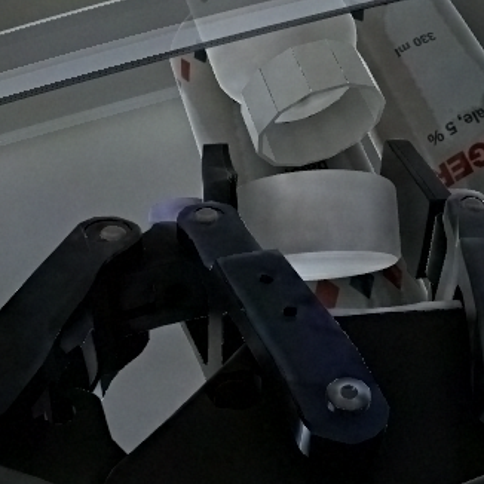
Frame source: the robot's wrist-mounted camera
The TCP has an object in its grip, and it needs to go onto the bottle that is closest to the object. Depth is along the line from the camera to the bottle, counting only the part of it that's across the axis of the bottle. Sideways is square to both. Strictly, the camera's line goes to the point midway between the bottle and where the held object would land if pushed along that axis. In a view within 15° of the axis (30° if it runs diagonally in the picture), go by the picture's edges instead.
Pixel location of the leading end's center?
(310, 196)
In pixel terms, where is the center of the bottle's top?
(322, 128)
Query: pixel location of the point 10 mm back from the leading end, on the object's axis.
(312, 234)
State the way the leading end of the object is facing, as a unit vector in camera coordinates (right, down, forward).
[0.00, -0.93, 0.37]
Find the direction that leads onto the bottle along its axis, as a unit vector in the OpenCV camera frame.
[-0.25, -0.81, 0.53]
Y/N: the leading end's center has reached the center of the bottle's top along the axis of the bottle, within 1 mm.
no
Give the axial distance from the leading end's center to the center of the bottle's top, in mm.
17.8 mm
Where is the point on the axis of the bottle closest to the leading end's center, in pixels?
(346, 184)
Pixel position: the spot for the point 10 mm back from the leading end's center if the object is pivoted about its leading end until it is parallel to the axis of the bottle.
(323, 230)
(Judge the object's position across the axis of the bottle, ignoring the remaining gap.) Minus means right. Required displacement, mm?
-9.9 mm
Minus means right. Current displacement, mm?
9.9 mm
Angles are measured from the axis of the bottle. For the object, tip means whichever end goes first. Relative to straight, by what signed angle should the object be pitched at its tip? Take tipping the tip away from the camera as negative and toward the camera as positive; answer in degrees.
-5°
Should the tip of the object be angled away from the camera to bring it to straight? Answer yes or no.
yes
